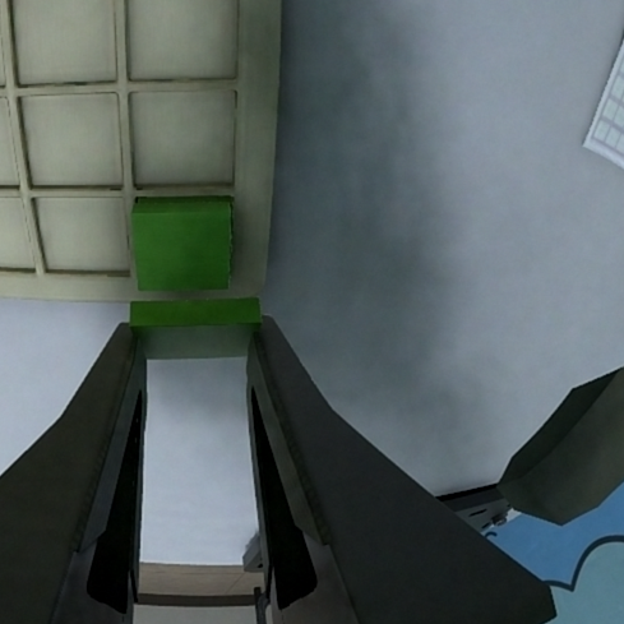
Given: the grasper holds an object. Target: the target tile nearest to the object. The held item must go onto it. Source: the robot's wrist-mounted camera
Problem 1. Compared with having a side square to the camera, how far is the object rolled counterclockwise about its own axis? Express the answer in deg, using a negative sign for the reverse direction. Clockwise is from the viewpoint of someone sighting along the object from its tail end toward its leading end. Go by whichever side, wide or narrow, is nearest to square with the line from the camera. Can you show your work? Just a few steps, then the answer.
Across its leading end, its midline runs from [136, 321] to [253, 318]
Square to the camera, that would run from [136, 322] to [253, 318]
So it's rolled about 1° clockwise
Final answer: -1
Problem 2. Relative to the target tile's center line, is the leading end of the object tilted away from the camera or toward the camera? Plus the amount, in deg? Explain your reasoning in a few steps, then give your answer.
If it were straight, the object would be seen about 43° from end-on
It's seen about 71° from end-on
Its tail end leans 71 - 43 = 28° away from the camera, so its leading end points toward the camera
Final answer: 28° toward
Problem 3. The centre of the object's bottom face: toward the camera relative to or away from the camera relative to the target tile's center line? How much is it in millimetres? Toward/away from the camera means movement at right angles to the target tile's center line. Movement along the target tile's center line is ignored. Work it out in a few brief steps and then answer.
Leading end at [195, 320], target tile at [182, 254]
Gap along the axis ≈ 25.8 mm
Pushed straight on, it lands at [192, 254]
Its miss has a component of 0.0 px toward the camera
Scale that way ≈ 3.13 px/mm
Offset = 0.0 / 3.13 = 0.0 mm
Final answer: 0.0 mm
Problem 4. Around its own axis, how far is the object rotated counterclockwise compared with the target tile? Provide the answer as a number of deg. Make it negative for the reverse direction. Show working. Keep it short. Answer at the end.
Across its leading end, its midline runs from [136, 321] to [253, 318]
Matched to the target tile, that would run from [136, 321] to [253, 318]
So it's rolled about 0°
Final answer: 0
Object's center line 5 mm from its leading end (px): [195, 342]
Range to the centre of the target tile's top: 12.3 cm
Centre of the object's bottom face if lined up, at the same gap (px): [181, 321]
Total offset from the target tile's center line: 2.8 mm
